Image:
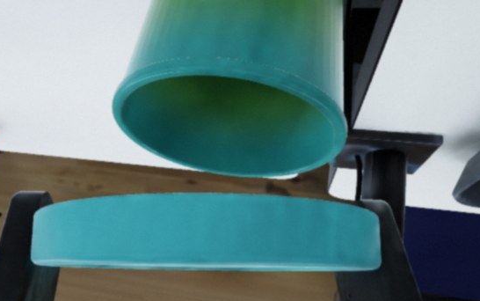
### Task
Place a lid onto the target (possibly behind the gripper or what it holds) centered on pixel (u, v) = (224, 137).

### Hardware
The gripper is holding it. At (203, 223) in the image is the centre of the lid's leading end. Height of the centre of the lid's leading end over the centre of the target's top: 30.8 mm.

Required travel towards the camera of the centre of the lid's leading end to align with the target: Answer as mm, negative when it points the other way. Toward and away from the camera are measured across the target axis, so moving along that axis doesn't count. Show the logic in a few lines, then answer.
Leading end at (203, 223), target at (224, 137)
Gap along the axis ≈ 30.8 mm
Pushed straight on, it lands at (224, 102)
Its miss has a component of 34.4 px nearer to the camera
Scale that way ≈ 1.72 px/mm
Offset = 34.4 / 1.72 = 20.0 mm
Answer: -20.0
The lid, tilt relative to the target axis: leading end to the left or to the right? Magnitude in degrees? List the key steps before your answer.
Leading end at (203, 223)
10 mm back along its center line: (203, 268)
If it were straight, that would be at (195, 267)
The difference has a component of 7.2 px to the right
At about 4.51 px/mm, that's 7.2 / 4.51 = 1.6 mm
Its back end leans asin(1.6 / 10) = 9° that way, so its leading end points to the left
Answer: 9° left
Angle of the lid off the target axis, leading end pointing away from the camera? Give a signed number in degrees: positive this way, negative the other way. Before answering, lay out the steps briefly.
Leading end at (203, 223)
10 mm back along its center line: (203, 268)
If it were straight, that would be at (195, 267)
The difference has a component of 0.5 px further from the camera
At about 0.5 px/mm, that's 0.5 / 0.5 = 1.0 mm
Its back end leans asin(1.0 / 10) = 6° that way, so its leading end points nearer to the camera
Answer: -6
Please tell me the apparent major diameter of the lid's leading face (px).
344
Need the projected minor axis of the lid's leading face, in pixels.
45
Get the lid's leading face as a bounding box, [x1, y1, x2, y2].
[34, 192, 378, 237]
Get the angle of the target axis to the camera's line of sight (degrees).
65
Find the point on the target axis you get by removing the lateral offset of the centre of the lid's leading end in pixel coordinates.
(207, 240)
